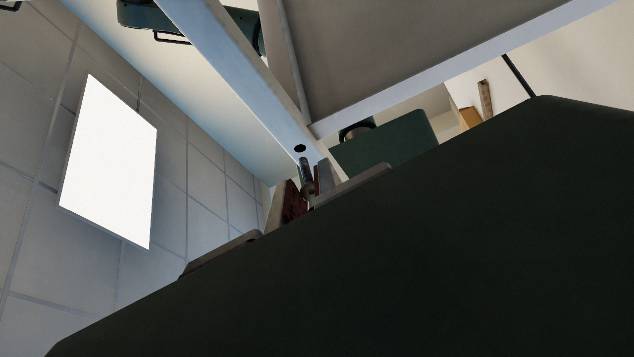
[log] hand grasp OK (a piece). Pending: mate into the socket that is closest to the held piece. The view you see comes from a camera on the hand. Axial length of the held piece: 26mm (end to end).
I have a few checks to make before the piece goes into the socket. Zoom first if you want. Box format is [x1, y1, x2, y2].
[240, 120, 360, 240]
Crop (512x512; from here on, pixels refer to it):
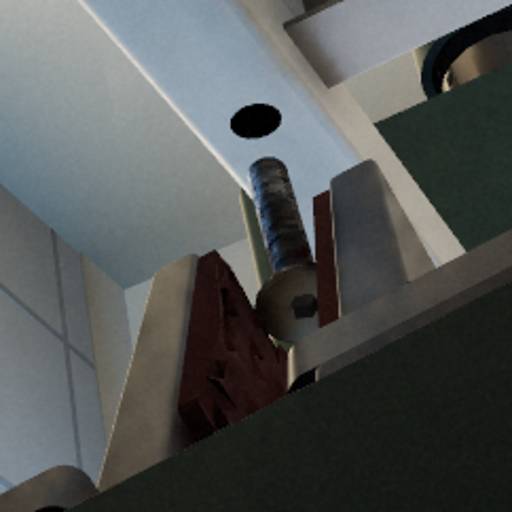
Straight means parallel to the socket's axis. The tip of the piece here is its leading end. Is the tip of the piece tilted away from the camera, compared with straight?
Yes
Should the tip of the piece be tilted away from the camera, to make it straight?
No
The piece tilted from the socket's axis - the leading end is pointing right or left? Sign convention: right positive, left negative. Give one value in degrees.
-2
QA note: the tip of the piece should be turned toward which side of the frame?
Right
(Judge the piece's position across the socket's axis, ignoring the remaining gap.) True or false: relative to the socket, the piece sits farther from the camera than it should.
False
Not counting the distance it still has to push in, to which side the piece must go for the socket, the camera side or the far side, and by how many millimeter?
To the far side, 3.9 mm.
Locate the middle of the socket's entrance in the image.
x=255, y=121
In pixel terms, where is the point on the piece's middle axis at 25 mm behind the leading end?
x=303, y=302
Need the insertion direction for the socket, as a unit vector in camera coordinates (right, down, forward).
[-0.18, -0.78, 0.60]
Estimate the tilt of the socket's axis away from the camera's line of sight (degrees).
48°
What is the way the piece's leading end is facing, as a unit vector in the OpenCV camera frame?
[-0.18, -0.59, 0.79]
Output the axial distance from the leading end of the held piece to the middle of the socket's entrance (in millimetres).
11.4 mm
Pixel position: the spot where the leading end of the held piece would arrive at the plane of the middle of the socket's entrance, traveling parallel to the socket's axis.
x=251, y=100
